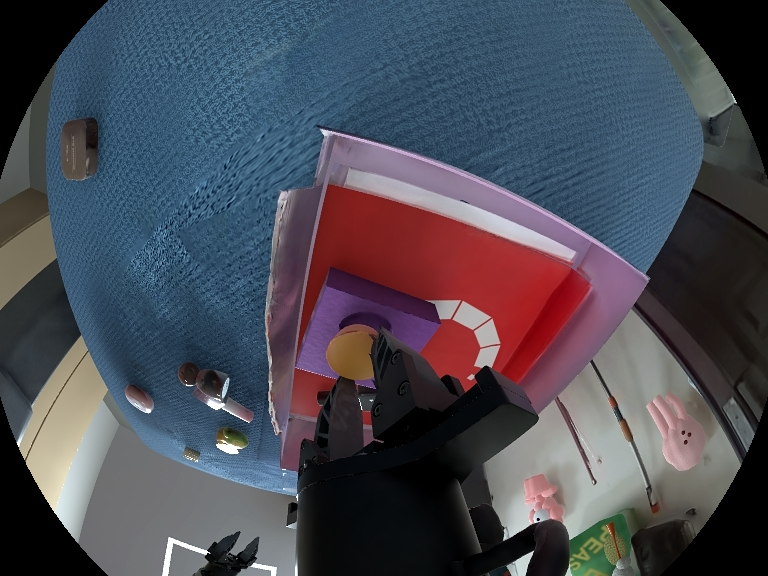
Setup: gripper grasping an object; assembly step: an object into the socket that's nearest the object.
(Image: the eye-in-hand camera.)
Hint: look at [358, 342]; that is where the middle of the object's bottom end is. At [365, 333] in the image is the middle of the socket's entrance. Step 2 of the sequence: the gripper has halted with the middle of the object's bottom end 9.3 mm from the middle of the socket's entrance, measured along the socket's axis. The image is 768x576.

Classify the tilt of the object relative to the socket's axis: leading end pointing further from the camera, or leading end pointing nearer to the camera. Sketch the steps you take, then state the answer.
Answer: Leading end at [358, 342]
10 mm back along its center line: [358, 351]
If it were straight, that would be at [358, 353]
The difference has a component of 1.7 px nearer to the camera
At about 1.04 px/mm, that's 1.7 / 1.04 = 1.6 mm
Its tail end leans asin(1.6 / 10) = 9° that way, so its leading end points further from the camera
Final answer: further
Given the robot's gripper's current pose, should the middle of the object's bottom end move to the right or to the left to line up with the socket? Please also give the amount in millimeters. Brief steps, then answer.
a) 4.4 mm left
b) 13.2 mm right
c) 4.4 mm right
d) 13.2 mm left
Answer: Leading end at [358, 342], socket at [365, 333]
Gap along the axis ≈ 9.3 mm
Pushed straight in, it lands at [358, 333]
Its miss has a component of 6.2 px to the left
Scale that way ≈ 1.42 px/mm
Offset = 6.2 / 1.42 = 4.4 mm
Final answer: c
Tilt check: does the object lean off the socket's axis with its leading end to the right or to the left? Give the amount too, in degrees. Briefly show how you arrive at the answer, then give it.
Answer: Leading end at [358, 342]
10 mm back along its center line: [358, 351]
If it were straight, that would be at [358, 353]
The difference has a component of 0.3 px to the left
At about 1.54 px/mm, that's 0.3 / 1.54 = 0.2 mm
Its tail end leans asin(0.2 / 10) = 1° that way, so its leading end points to the right
Final answer: 1° right
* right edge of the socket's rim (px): [392, 333]
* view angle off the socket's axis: 43°
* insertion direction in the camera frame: [-0.05, -0.55, 0.83]
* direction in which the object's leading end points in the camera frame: [-0.04, -0.41, 0.91]
